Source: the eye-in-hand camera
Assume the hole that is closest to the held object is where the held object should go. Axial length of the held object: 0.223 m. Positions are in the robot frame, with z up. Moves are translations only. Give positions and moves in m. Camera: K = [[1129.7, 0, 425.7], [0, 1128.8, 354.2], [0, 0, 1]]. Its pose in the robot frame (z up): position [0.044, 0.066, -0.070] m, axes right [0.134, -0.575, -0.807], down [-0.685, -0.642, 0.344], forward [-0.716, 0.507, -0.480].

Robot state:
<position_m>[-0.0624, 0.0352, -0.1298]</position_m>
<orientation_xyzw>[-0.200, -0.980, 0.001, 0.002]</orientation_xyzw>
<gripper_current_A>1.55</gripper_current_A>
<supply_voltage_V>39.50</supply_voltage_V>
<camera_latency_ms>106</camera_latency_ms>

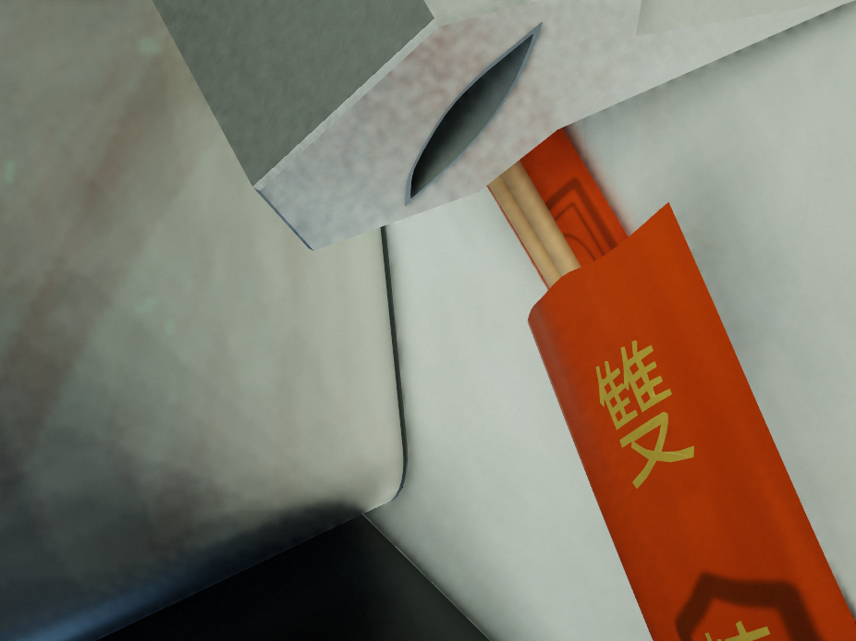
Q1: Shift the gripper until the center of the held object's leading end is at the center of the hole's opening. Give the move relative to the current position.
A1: [0.0058, 0.0176, 0.0035]

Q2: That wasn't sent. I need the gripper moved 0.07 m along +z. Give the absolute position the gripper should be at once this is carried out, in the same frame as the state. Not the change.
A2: [-0.0624, 0.0352, -0.0598]
